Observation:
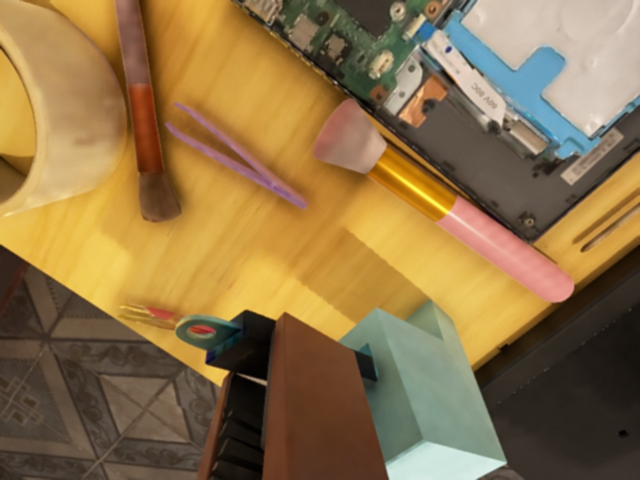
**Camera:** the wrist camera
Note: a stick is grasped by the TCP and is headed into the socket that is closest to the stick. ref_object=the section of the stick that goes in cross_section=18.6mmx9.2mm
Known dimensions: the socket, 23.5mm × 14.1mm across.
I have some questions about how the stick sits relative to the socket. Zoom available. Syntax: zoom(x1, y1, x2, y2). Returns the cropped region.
zoom(200, 220, 460, 480)
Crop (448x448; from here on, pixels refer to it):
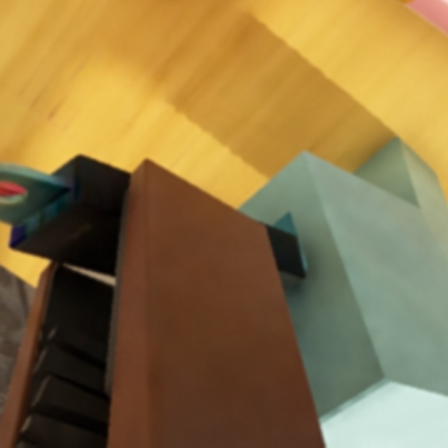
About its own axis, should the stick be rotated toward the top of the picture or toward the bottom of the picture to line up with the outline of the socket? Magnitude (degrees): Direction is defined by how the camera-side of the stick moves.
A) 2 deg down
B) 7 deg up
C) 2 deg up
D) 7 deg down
B
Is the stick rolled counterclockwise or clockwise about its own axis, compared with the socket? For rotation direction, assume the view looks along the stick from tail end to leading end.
clockwise
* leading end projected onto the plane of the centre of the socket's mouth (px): (273, 276)
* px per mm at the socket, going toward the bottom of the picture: 4.9
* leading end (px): (272, 275)
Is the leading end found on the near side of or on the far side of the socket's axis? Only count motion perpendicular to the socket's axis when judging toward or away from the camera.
near side
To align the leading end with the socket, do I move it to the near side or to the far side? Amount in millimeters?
far side, 4.5 mm
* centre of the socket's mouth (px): (261, 268)
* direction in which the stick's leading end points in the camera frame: [0.75, 0.43, 0.50]
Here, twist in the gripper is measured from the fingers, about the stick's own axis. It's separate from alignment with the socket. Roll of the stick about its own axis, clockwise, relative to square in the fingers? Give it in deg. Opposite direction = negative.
11
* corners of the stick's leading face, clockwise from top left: (240, 272), (299, 236), (308, 279), (246, 314)
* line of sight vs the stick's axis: 46 deg
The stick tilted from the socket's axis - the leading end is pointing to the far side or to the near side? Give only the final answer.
far side
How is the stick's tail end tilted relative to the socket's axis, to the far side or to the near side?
near side
